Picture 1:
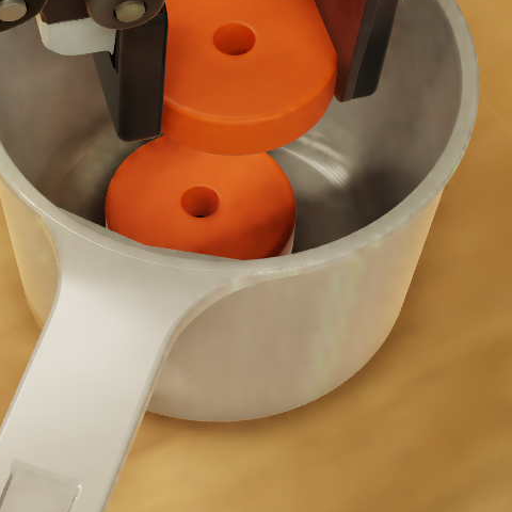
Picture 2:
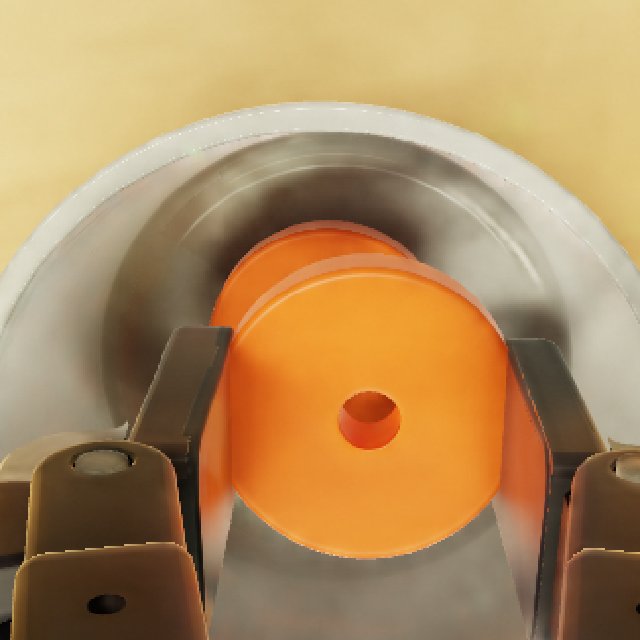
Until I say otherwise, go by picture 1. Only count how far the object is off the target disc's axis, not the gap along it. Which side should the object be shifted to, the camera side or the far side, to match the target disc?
The camera side, 5 mm.

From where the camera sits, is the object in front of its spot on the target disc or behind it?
behind

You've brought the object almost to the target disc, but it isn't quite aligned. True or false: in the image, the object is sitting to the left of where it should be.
False

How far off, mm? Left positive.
-5 mm

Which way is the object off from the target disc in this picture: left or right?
right
